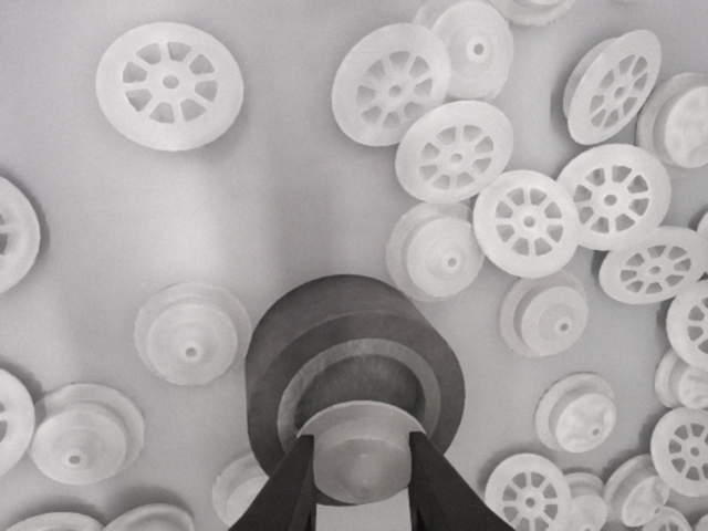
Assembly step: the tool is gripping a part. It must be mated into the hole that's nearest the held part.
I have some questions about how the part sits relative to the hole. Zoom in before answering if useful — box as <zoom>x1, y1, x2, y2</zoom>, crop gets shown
<zoom>180, 291, 420, 531</zoom>
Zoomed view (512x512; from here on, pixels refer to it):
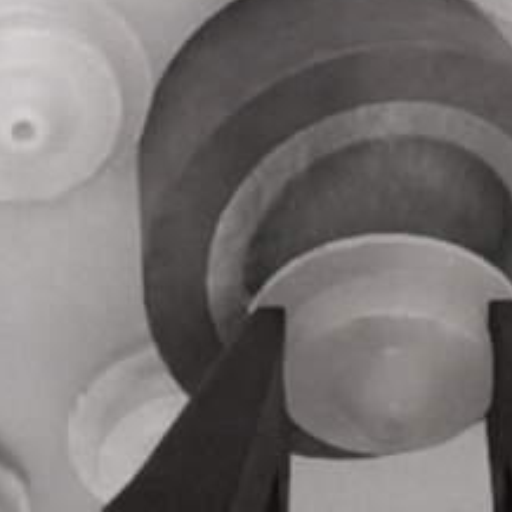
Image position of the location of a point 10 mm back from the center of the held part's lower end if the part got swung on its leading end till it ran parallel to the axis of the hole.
(410, 392)
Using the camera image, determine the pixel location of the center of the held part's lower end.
(385, 326)
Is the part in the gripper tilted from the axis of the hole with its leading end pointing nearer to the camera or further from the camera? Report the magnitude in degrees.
10° nearer
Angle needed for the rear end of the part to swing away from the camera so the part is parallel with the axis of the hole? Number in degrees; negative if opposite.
-10
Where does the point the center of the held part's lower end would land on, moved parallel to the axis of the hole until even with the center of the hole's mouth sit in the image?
(369, 281)
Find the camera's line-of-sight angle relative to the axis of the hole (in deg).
36
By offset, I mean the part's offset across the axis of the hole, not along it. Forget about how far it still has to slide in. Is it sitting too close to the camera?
No
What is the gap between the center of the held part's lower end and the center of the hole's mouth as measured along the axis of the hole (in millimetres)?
8
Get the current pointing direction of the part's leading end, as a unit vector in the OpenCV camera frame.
[-0.02, -0.52, 0.85]
